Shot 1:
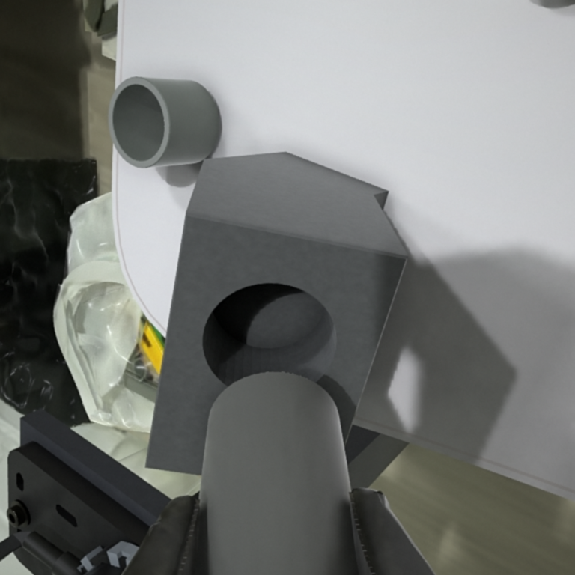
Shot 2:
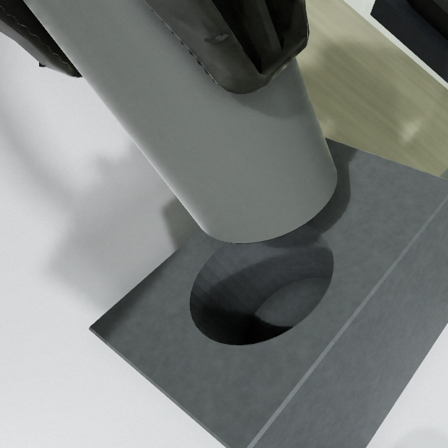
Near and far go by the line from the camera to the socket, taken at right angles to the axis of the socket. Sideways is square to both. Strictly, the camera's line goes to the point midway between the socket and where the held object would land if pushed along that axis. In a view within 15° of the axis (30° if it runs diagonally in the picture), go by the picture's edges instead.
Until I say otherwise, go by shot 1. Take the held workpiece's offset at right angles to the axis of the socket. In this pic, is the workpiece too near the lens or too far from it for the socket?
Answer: Too far
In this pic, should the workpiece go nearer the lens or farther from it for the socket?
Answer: Nearer
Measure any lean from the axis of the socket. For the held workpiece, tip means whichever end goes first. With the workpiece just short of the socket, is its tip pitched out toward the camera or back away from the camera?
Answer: Out toward the camera
